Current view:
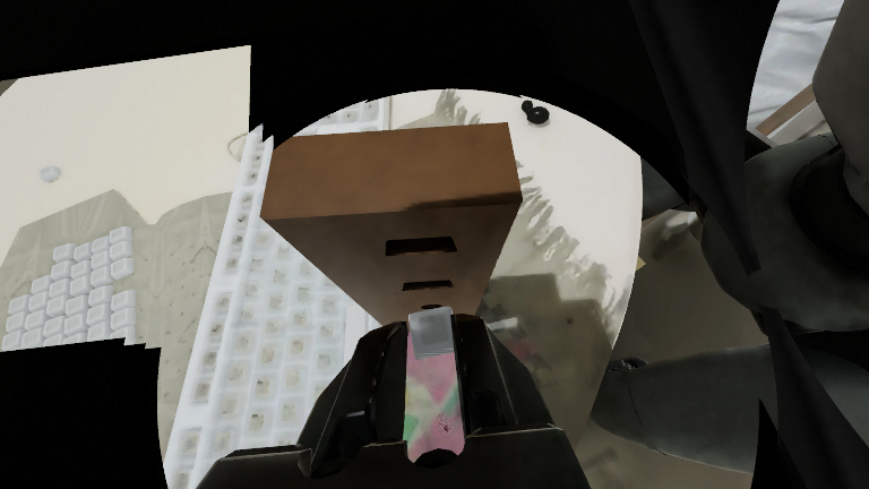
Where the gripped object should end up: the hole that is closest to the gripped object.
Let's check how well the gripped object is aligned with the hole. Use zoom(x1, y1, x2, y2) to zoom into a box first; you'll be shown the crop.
zoom(360, 270, 480, 390)
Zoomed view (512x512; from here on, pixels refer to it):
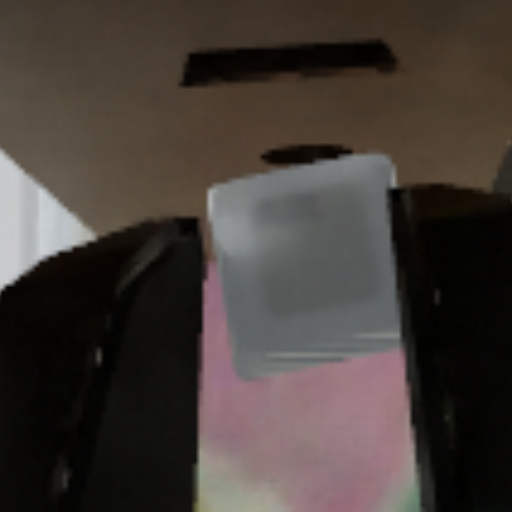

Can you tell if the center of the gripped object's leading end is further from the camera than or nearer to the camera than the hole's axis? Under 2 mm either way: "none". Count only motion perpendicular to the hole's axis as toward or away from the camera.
none

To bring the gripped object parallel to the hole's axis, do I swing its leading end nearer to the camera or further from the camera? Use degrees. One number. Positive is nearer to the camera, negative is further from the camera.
3

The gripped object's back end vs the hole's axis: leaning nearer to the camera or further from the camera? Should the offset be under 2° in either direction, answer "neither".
Nearer

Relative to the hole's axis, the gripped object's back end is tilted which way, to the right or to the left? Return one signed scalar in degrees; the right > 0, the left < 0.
8

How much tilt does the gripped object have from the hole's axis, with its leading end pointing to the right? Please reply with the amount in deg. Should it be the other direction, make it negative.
-8

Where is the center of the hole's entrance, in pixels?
(289, 63)

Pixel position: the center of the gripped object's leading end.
(295, 160)

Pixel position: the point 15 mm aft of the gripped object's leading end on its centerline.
(330, 342)

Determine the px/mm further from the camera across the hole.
3.3

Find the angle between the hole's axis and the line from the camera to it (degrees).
73°

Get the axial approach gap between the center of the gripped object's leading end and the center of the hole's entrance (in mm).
8.3 mm

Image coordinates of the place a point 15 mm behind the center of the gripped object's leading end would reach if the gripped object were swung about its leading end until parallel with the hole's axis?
(304, 347)

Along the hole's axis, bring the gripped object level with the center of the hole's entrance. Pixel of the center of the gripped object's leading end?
(291, 65)
